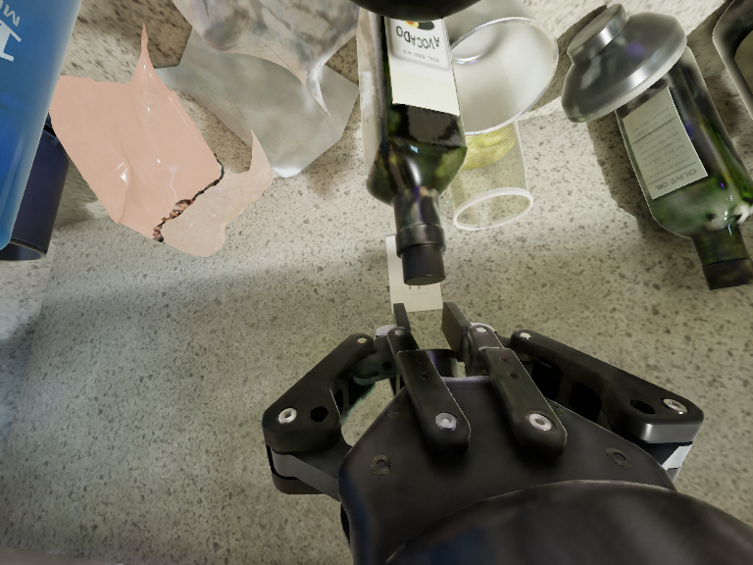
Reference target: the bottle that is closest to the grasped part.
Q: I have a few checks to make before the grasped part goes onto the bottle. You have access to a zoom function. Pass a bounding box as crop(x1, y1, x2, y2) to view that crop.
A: crop(360, 230, 490, 360)
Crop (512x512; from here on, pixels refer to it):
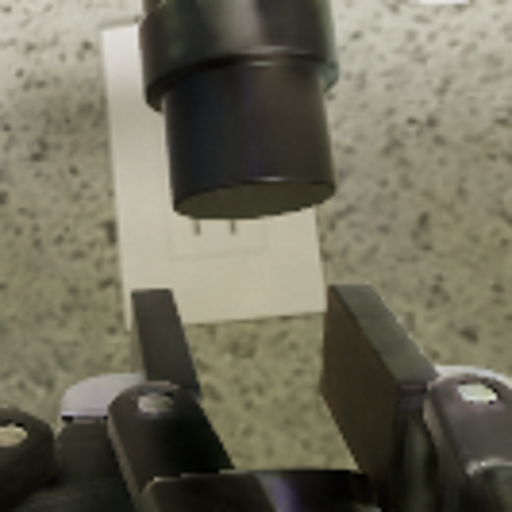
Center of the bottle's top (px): (253, 202)
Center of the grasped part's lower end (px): (272, 481)
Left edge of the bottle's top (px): (171, 211)
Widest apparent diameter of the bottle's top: 168 px
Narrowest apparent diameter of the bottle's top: 38 px
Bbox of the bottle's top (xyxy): [171, 180, 338, 221]
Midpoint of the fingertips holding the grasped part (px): (246, 336)
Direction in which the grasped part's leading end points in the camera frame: [-0.02, -0.92, 0.39]
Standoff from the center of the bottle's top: 40.8 mm
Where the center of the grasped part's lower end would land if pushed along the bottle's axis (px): (243, 220)
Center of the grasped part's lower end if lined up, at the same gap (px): (285, 484)
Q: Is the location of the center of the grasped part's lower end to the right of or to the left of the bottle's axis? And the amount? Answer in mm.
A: Left, 1.9 mm
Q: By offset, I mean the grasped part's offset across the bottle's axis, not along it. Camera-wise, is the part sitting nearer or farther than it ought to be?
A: farther
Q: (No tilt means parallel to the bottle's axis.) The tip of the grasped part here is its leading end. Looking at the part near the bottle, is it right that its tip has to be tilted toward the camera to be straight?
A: Yes
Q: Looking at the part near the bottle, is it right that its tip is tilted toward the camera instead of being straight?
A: No
